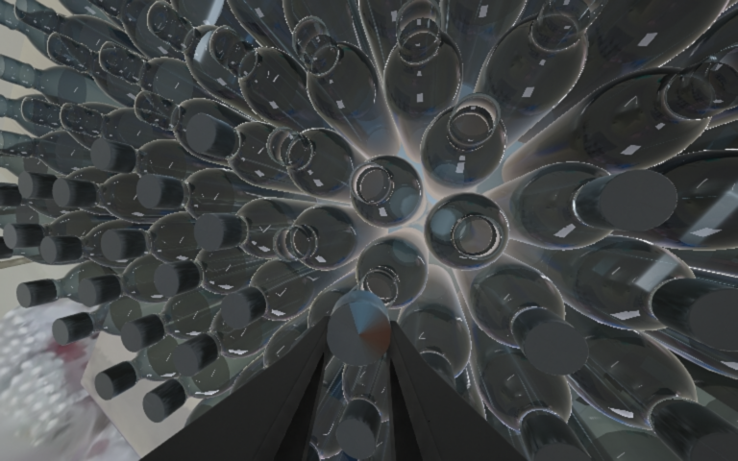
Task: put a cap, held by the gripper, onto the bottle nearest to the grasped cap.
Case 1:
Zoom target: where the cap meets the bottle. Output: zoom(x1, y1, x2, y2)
zoom(330, 230, 450, 350)
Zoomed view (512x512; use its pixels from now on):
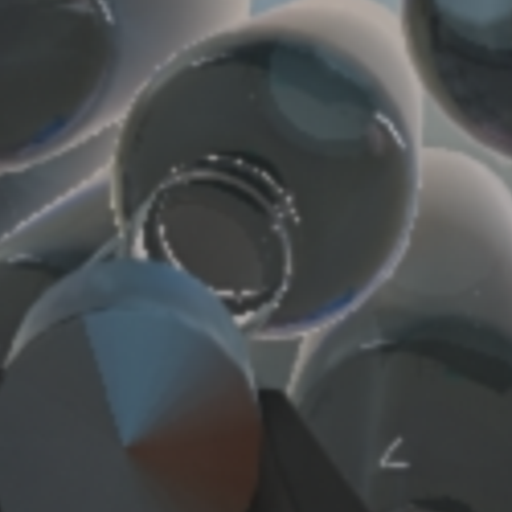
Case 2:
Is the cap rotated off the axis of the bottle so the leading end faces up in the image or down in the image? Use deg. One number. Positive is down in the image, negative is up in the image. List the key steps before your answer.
Leading end at (129, 377)
10 mm back along its center line: (126, 416)
If it were straight, that would be at (101, 418)
The difference has a component of 3.5 px up in the image
At about 9.17 px/mm, that's 3.5 / 9.17 = 0.4 mm
Its rear end leans asin(0.4 / 10) = 2° that way, so its leading end points down in the image
So: 2
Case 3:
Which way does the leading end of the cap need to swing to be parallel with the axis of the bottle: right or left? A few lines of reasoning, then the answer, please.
Leading end at (129, 377)
10 mm back along its center line: (126, 416)
If it were straight, that would be at (101, 418)
The difference has a component of 24.3 px right
At about 9.05 px/mm, that's 24.3 / 9.05 = 2.7 mm
Its rear end leans asin(2.7 / 10) = 16° that way, so its leading end points left
So: right
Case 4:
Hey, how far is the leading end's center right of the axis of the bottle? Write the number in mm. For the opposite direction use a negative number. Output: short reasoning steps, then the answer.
Leading end at (129, 377), bottle at (194, 272)
Gap along the axis ≈ 29.9 mm
Pushed straight on, it lands at (190, 288)
Its miss has a component of 3.9 px left
Scale that way ≈ 6.68 px/mm
Offset = 3.9 / 6.68 = 0.6 mm
So: -0.6
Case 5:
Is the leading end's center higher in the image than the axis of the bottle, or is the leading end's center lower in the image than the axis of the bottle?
lower
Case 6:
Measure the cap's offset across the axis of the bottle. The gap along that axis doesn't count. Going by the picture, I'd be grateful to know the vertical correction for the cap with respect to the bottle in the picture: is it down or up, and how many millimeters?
Up, 2.4 mm
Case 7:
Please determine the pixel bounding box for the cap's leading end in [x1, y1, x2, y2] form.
[9, 258, 248, 495]
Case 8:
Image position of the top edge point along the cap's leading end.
(129, 257)
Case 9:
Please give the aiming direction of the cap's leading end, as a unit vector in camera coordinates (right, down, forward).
[-0.01, -0.02, 1.00]
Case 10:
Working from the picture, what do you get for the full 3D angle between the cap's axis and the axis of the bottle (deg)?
16
